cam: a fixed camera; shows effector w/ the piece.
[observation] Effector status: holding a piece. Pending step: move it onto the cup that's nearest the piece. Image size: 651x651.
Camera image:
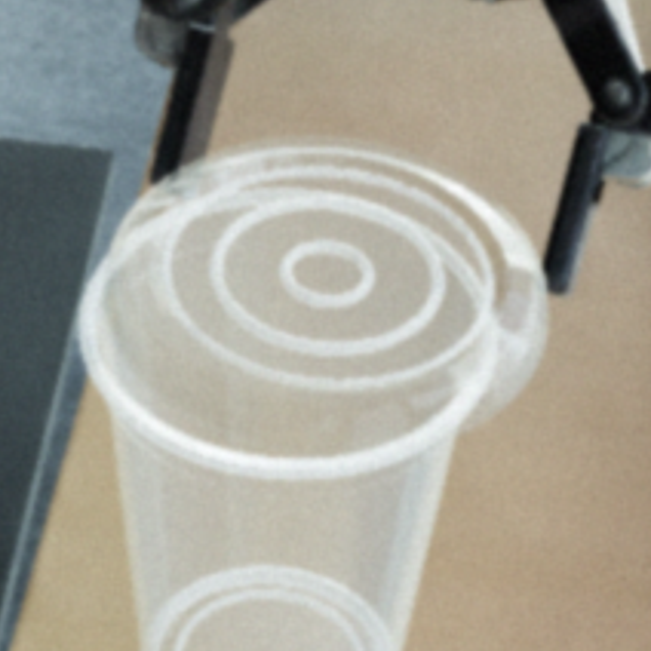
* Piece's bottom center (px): (324, 301)
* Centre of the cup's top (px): (288, 320)
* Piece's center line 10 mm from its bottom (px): (327, 266)
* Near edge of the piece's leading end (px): (316, 457)
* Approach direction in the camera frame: [0.00, 0.76, 0.65]
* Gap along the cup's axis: 14 mm
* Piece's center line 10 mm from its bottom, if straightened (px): (326, 267)
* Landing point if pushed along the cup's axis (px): (321, 347)

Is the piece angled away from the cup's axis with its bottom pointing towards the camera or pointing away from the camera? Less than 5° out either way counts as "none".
none

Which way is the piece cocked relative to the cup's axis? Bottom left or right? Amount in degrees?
1° left

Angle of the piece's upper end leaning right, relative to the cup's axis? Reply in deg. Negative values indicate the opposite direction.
1

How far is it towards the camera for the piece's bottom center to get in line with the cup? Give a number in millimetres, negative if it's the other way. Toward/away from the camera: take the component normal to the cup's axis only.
-8
